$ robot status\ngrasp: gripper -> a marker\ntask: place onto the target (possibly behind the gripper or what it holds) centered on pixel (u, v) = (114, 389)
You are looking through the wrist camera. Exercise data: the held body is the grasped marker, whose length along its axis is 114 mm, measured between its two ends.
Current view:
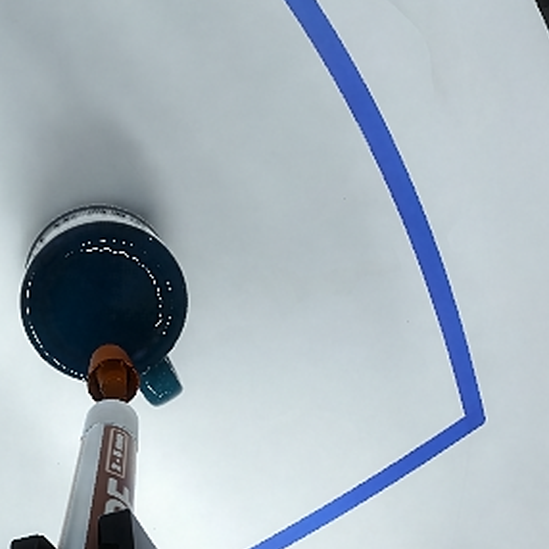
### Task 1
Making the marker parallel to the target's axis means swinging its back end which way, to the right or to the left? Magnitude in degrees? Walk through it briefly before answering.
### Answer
Leading end at x=112, y=422
50 mm back along its center line: x=99, y=517
If it were straight, that would be at x=124, y=510
The difference has a component of 26.2 px to the left
At about 3.99 px/mm, that's 26.2 / 3.99 = 6.6 mm
Its back end leans asin(6.6 / 50) = 8° that way, so its leading end points to the right
=> 8 deg right
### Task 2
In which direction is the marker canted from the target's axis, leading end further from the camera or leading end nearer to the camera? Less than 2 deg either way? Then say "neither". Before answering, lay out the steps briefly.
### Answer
Leading end at x=112, y=422
50 mm back along its center line: x=99, y=517
If it were straight, that would be at x=124, y=510
The difference has a component of 3.9 px further from the camera
At about 3.23 px/mm, that's 3.9 / 3.23 = 1.2 mm
Its back end leans asin(1.2 / 50) = 1° that way, so its leading end points nearer to the camera
=> neither
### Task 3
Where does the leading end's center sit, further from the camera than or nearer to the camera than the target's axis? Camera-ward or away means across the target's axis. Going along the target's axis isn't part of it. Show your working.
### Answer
Leading end at x=112, y=422, target at x=114, y=389
Gap along the axis ≈ 10.7 mm
Pushed straight on, it lands at x=110, y=409
Its miss has a component of 19.0 px further from the camera
Scale that way ≈ 2.65 px/mm
Offset = 19.0 / 2.65 = 7.2 mm
=> Further
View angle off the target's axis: 23 deg
